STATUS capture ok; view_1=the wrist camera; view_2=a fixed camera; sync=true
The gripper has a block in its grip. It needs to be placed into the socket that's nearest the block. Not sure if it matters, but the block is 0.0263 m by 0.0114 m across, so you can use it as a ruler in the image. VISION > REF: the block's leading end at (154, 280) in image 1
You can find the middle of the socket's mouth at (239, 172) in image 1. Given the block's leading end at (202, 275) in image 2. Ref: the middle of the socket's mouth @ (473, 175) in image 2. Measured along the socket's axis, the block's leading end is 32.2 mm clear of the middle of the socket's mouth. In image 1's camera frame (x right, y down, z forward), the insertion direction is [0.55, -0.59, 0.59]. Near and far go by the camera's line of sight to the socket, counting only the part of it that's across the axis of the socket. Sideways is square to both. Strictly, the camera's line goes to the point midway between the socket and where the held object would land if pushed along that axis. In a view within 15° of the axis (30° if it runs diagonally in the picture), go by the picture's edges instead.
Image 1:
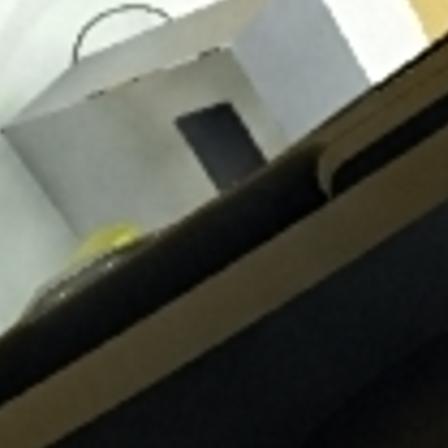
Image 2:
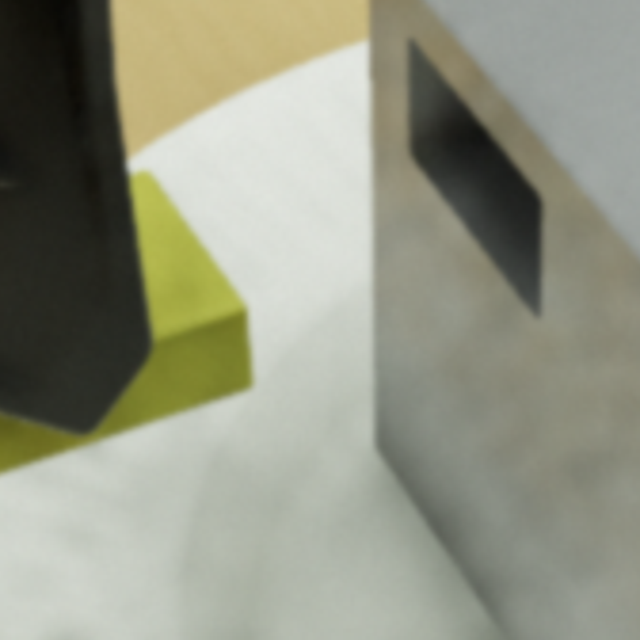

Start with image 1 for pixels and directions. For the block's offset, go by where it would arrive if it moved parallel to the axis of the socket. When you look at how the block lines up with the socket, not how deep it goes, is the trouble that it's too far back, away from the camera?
Yes
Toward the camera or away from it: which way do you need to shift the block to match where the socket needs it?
Toward
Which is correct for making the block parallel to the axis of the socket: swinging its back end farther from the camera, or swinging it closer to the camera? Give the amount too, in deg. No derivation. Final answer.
closer, 2°
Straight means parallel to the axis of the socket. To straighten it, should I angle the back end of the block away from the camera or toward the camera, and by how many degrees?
Toward the camera, 2 degrees
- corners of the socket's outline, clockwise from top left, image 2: (408, 33), (542, 198), (540, 323), (409, 154)
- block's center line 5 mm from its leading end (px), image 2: (158, 289)
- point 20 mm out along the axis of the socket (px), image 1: (190, 233)
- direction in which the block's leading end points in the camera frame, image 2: [0.93, -0.26, 0.25]
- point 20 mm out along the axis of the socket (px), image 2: (302, 224)
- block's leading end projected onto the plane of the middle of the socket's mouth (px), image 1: (236, 179)
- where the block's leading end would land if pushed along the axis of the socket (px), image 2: (478, 195)
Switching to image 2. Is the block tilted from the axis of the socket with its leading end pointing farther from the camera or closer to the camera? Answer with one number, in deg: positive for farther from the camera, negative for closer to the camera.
-1
